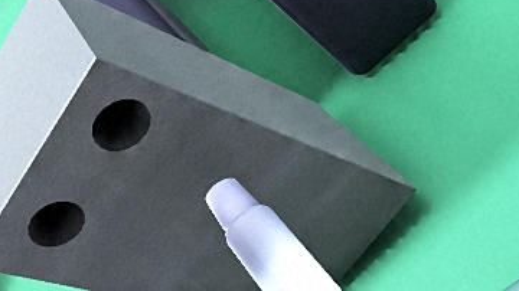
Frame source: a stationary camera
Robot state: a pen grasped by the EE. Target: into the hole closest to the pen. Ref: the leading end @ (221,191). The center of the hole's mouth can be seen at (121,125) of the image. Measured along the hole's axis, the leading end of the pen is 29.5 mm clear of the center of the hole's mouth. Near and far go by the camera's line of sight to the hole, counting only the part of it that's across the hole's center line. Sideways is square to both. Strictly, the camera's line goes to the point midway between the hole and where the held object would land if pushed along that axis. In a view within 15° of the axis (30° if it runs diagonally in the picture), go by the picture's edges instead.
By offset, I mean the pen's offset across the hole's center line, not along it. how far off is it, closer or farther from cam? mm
closer, 3.9 mm
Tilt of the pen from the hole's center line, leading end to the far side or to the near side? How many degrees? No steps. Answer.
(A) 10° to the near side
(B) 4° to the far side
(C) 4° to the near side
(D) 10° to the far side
A
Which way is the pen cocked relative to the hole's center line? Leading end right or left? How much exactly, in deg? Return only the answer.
3° left
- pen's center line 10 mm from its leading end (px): (263,244)
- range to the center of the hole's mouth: 12.0 cm
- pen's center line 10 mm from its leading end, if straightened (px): (257,240)
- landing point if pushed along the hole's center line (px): (146,90)
